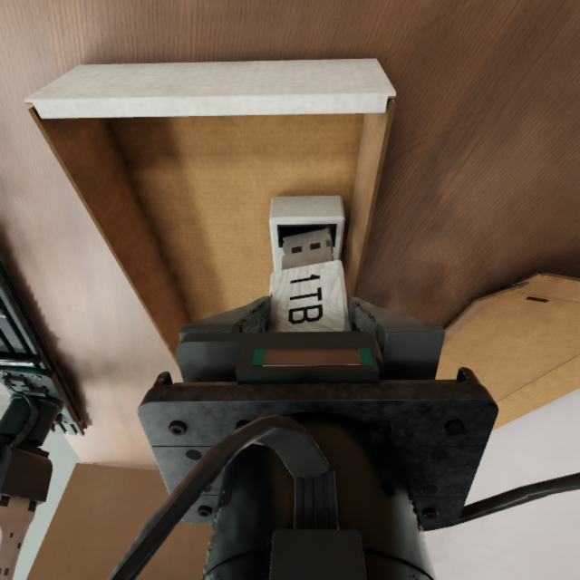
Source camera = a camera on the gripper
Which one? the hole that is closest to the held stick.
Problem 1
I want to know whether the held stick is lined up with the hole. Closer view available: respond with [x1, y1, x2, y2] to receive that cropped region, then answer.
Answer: [230, 190, 370, 330]
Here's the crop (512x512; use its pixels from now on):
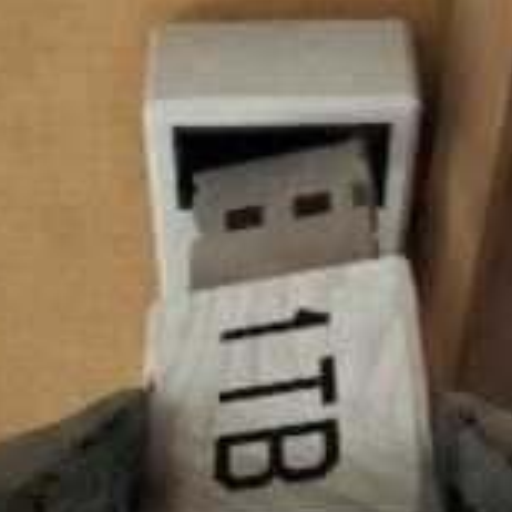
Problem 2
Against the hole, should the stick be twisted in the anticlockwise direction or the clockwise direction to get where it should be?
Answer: clockwise
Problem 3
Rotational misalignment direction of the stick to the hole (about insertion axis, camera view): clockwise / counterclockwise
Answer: counterclockwise
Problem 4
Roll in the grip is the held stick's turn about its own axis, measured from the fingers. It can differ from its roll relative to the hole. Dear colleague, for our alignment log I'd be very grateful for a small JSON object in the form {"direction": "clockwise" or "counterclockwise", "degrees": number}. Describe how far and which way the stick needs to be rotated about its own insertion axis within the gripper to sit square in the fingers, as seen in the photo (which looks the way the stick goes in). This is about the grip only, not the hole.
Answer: {"direction": "clockwise", "degrees": 11.9}
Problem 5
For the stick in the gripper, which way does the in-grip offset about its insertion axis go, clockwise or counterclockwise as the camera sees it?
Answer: counterclockwise
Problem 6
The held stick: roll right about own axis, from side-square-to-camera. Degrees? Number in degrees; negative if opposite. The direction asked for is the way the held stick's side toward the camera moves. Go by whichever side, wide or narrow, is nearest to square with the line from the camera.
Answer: -12.0
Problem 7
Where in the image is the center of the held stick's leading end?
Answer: x=284, y=175
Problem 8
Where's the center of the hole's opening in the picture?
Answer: x=281, y=168
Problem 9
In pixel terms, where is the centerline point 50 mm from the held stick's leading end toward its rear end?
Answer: x=289, y=362
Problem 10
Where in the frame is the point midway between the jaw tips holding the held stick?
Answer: x=290, y=425
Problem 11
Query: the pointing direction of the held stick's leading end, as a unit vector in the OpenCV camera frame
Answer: [0.02, -0.75, 0.66]
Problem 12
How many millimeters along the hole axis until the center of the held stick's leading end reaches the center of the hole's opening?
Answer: 2.2 mm
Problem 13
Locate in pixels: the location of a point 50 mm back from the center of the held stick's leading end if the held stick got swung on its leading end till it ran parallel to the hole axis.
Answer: x=288, y=362
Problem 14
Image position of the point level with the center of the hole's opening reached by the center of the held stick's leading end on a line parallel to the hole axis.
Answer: x=284, y=168
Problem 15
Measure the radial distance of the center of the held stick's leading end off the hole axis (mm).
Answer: 0.6 mm
